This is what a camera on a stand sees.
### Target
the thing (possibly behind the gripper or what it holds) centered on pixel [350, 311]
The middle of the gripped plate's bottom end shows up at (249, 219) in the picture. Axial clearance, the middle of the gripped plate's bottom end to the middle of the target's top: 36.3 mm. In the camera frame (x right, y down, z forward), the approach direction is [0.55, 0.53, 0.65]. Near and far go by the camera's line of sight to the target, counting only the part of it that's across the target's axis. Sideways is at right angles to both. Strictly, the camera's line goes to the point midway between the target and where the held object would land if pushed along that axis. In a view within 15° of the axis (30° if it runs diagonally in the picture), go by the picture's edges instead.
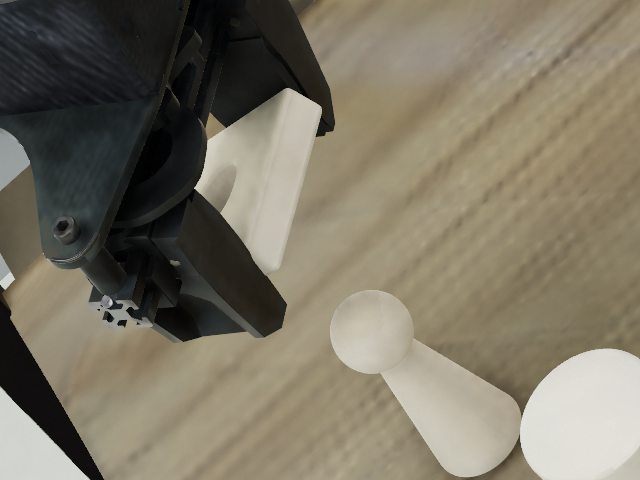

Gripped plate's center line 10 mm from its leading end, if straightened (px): (223, 194)

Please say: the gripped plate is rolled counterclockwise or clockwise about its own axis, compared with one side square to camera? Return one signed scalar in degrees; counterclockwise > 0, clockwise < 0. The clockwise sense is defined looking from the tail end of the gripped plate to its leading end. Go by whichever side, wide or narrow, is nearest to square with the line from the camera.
32
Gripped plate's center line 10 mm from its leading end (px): (212, 199)

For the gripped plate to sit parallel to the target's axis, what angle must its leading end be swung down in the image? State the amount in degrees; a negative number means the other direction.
14

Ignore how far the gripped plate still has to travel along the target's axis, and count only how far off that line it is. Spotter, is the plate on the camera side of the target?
No

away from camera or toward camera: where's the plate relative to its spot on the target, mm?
away from camera, 6 mm

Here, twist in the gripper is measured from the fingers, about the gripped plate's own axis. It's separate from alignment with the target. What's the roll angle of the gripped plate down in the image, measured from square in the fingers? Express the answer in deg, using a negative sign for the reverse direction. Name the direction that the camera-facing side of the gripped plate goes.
3

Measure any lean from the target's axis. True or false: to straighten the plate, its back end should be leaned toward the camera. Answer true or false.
true

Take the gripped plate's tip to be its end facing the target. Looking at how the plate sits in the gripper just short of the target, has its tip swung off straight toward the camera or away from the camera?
Its tip has swung 16° toward the camera.
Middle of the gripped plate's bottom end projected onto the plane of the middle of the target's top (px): (335, 301)
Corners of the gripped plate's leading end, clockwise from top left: (219, 173), (325, 105), (283, 270), (174, 329)
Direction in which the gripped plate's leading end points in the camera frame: [0.80, 0.44, 0.40]
